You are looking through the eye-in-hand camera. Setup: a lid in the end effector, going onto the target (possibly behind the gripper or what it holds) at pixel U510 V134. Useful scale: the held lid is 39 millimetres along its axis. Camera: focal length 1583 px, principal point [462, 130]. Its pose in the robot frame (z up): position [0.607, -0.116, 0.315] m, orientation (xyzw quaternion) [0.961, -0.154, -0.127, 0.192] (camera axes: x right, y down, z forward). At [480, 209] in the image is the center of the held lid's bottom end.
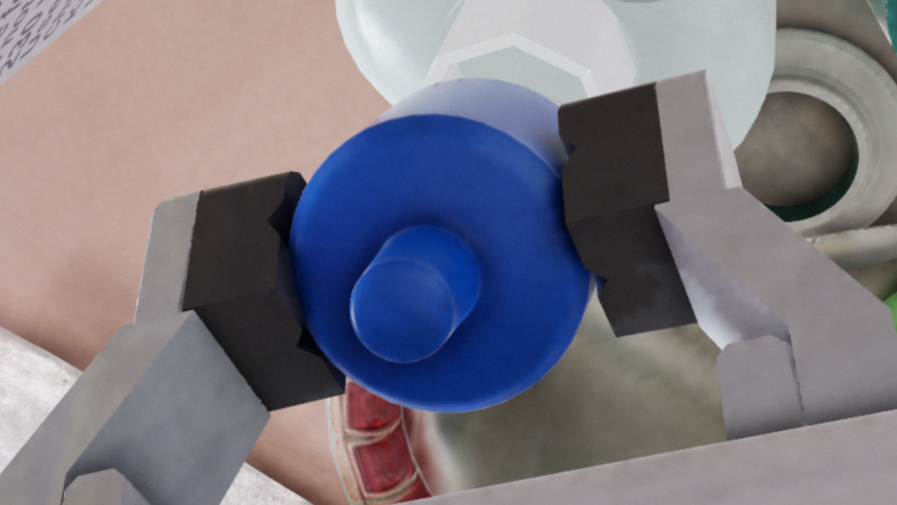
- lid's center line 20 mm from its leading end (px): [442, 258]
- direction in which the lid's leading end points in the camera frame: [0.19, -0.19, 0.96]
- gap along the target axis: 7 mm
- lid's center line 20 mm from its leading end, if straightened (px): [444, 302]
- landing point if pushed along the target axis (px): [490, 182]
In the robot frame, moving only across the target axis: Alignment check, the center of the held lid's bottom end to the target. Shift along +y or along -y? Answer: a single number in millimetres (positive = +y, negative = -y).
5
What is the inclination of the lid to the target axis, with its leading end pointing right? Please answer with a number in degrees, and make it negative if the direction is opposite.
5
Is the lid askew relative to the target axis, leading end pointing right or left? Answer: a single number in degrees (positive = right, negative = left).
5
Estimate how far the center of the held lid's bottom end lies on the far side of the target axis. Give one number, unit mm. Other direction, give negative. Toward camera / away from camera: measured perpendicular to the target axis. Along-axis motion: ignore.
6
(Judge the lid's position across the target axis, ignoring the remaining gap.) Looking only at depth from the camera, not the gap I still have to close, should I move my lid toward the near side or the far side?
Toward the near side.
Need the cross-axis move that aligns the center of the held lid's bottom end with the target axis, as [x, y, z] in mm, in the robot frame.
[4.1, 5.0, 0.0]
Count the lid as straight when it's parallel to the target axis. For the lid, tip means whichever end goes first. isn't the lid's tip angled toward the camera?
no
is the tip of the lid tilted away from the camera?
yes
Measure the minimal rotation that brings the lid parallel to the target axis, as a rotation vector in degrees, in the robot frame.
[13, -4, 0]
